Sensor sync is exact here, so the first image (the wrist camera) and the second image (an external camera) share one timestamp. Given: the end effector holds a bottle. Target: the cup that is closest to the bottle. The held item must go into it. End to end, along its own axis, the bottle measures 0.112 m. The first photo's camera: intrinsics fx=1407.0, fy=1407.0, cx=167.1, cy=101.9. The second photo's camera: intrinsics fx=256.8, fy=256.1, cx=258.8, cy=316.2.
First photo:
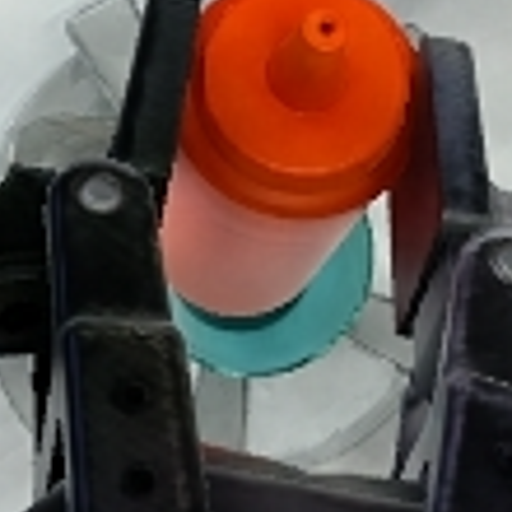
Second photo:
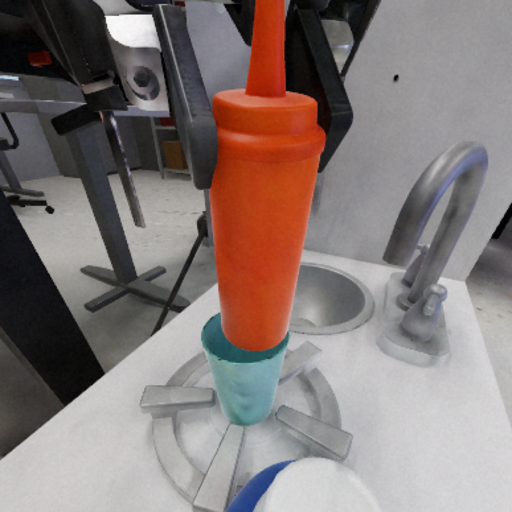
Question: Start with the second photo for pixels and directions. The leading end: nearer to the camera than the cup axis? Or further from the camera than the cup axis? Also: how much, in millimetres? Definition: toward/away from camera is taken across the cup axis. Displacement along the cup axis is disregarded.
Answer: 3 mm nearer
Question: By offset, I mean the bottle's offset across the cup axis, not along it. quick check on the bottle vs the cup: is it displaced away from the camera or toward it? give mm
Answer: toward the camera, 3 mm
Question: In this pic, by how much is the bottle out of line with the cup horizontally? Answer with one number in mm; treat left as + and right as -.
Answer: -5 mm
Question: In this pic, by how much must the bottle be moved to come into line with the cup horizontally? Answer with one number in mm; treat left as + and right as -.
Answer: +5 mm
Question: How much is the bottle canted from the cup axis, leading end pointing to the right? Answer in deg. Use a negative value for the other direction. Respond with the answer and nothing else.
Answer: -1
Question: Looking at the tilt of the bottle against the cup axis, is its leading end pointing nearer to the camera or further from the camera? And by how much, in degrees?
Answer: 10 degrees further
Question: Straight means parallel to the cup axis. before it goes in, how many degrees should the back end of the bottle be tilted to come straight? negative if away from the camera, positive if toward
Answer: -10°
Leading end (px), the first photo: (235, 226)
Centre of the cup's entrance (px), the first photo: (251, 252)
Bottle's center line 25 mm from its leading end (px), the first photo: (249, 196)
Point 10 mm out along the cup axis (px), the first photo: (253, 251)
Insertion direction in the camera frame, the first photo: [0.02, 0.13, 0.99]
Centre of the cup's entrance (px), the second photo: (245, 331)
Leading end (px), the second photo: (255, 324)
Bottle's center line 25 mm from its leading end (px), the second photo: (256, 289)
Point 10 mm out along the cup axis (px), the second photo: (245, 317)
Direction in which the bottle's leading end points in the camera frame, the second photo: [-0.04, 0.67, 0.74]
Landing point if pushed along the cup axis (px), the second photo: (254, 335)
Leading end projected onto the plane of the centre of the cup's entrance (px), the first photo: (234, 228)
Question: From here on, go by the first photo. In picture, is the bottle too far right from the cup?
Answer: No
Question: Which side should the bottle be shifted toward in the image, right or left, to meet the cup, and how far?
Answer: Right, 3 mm
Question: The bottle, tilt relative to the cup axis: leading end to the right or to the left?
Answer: Left
